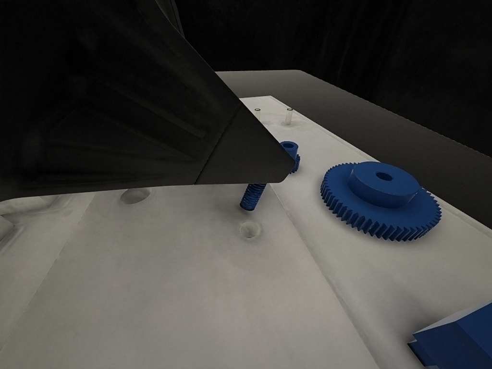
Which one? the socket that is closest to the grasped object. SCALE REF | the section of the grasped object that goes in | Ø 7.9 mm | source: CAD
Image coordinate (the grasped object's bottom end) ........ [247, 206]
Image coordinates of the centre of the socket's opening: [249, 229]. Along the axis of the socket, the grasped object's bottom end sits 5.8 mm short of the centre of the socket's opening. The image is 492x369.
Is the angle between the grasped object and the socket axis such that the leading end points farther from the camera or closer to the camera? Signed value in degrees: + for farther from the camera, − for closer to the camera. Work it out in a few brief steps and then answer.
Leading end at [247, 206]
10 mm back along its center line: [254, 190]
If it were straight, that would be at [246, 191]
The difference has a component of 3.1 px farther from the camera
At about 1.42 px/mm, that's 3.1 / 1.42 = 2.2 mm
Its tail end leans asin(2.2 / 10) = 13° that way, so its leading end points closer to the camera
So: -13
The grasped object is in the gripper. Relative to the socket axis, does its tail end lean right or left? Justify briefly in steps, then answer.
Leading end at [247, 206]
10 mm back along its center line: [254, 190]
If it were straight, that would be at [246, 191]
The difference has a component of 7.8 px right
At about 2.11 px/mm, that's 7.8 / 2.11 = 3.7 mm
Its tail end leans asin(3.7 / 10) = 22° that way, so its leading end points left
So: right
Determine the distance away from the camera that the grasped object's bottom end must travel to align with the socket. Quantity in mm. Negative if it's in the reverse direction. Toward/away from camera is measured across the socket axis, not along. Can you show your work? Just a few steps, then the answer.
Leading end at [247, 206], socket at [249, 229]
Gap along the axis ≈ 5.8 mm
Pushed straight in, it lands at [247, 213]
Its miss has a component of 15.6 px farther from the camera
Scale that way ≈ 1.6 px/mm
Offset = 15.6 / 1.6 = 9.8 mm
So: -9.8
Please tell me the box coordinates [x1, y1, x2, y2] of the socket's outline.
[239, 221, 258, 237]
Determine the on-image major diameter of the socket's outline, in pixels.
19 px
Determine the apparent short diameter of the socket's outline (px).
16 px
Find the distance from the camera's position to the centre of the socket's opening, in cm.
8.4 cm
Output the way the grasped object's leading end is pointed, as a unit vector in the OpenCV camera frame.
[-0.36, 0.83, 0.42]
